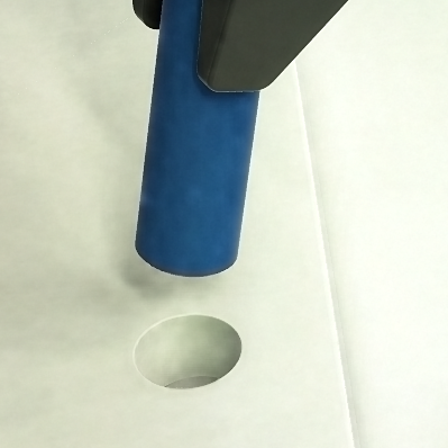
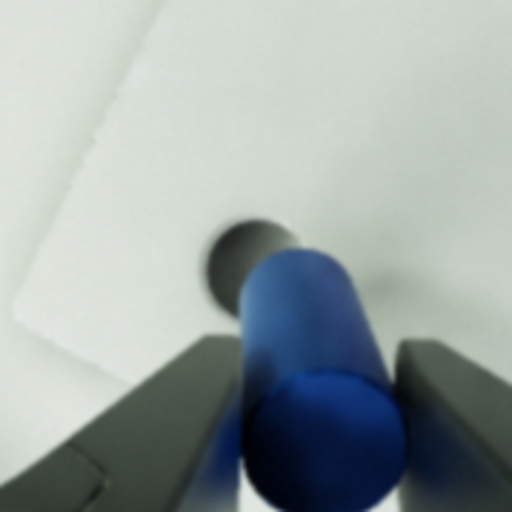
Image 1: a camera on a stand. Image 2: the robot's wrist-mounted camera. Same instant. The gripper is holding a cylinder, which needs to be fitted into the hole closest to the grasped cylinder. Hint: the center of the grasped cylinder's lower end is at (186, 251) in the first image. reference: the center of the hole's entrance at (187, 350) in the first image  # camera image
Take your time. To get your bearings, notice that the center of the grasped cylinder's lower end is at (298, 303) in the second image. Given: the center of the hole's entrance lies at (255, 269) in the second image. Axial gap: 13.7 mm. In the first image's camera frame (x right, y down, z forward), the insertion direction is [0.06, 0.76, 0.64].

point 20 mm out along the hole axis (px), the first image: (173, 254)
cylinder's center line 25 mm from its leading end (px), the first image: (203, 110)
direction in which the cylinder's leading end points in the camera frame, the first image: [-0.14, 0.86, 0.49]
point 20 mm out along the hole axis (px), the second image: (251, 266)
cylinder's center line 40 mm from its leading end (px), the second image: (319, 413)
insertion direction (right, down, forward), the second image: [0.00, 0.00, 1.00]
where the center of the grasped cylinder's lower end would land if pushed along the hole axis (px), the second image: (297, 302)
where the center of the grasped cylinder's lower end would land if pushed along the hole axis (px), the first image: (195, 315)
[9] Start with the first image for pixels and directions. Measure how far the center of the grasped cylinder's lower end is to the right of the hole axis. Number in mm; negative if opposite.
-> 2
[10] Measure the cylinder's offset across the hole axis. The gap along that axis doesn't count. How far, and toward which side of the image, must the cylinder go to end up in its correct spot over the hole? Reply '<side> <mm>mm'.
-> left 2mm
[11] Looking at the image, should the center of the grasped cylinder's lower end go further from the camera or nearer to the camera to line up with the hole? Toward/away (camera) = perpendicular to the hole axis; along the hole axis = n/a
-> nearer
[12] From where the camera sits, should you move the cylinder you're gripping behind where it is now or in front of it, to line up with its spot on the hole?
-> In front
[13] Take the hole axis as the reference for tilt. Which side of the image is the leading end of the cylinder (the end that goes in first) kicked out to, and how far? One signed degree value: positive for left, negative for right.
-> 13.0°
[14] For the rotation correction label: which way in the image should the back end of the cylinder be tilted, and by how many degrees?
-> Left, 13.0°
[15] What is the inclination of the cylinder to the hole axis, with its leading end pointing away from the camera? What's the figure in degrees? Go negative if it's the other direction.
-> -8.7
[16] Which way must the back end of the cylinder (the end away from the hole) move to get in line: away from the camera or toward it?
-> Toward it
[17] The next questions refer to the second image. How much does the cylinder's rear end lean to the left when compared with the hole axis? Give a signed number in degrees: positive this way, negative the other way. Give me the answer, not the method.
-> -2.4
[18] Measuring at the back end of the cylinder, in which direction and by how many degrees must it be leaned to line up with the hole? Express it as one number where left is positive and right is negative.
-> +2.4°
